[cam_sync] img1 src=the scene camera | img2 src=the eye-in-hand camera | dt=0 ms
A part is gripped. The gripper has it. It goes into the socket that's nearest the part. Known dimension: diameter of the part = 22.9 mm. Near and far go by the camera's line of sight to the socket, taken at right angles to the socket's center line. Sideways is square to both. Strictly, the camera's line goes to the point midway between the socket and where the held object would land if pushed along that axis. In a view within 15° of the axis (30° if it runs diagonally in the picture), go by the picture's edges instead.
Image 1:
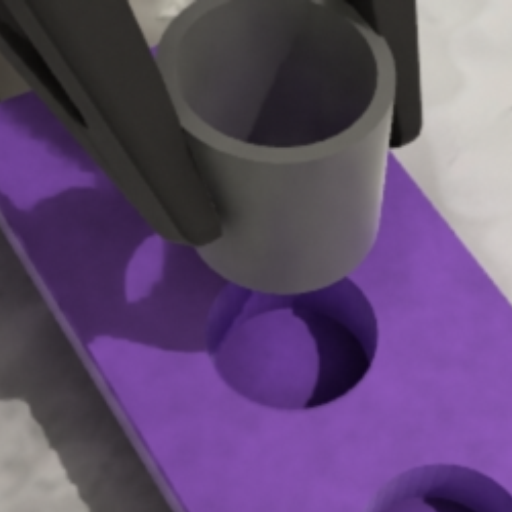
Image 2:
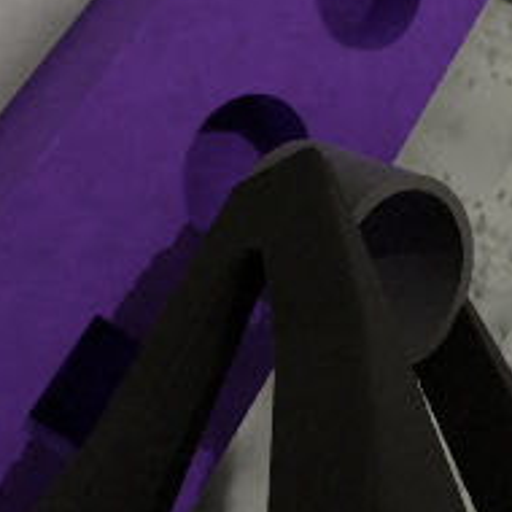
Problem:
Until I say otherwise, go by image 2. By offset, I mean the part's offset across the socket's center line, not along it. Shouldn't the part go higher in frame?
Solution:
Yes

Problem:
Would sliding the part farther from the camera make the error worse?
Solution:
No

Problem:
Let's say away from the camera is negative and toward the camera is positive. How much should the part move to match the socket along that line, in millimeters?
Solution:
-3 mm

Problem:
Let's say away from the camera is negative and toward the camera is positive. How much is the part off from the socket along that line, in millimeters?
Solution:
+3 mm
